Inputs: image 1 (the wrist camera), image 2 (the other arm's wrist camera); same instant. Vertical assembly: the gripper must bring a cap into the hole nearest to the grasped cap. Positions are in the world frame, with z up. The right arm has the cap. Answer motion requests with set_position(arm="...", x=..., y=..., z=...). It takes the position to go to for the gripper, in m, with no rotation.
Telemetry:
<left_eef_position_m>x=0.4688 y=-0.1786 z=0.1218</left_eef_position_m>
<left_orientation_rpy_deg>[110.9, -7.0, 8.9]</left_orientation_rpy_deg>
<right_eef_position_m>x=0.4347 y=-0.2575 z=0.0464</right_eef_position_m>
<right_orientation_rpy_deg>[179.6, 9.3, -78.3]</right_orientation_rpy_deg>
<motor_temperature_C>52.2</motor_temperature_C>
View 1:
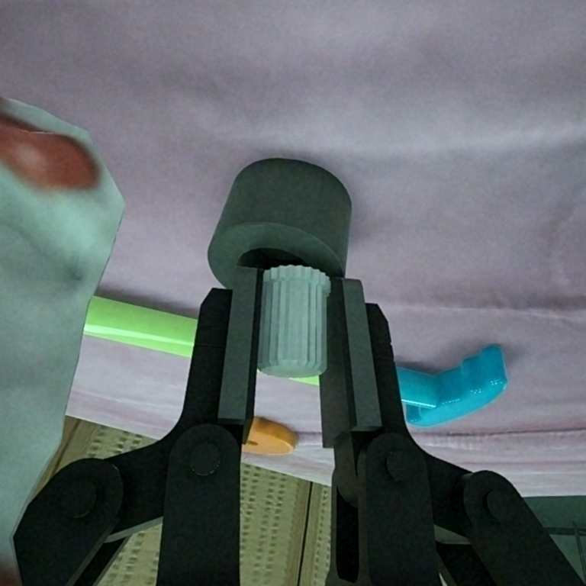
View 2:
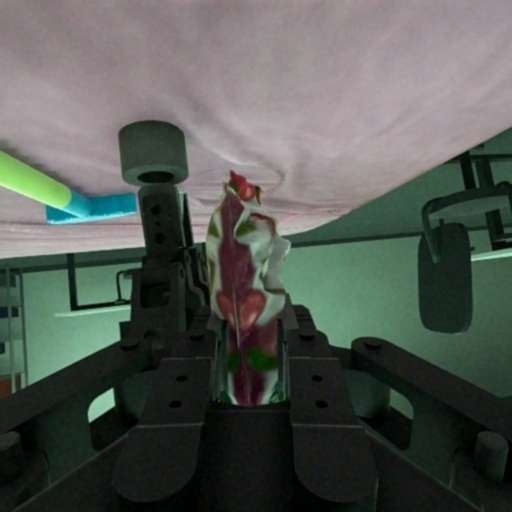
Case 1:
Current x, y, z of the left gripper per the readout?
x=0.4688 y=-0.1786 z=0.1218
